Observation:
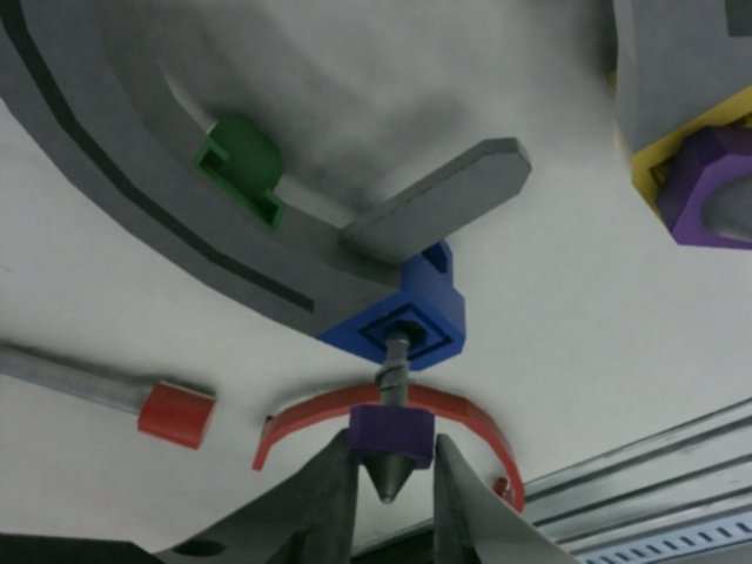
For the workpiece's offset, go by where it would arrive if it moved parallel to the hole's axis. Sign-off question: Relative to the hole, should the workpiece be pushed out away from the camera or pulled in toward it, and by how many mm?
Out away from the camera, 2 mm
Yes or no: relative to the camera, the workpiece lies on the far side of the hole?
No
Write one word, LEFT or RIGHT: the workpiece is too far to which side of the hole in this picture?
LEFT
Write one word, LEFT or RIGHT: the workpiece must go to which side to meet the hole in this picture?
RIGHT
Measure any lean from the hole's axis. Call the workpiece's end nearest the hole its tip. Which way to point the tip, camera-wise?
Away from the camera.
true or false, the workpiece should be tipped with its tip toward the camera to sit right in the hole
false
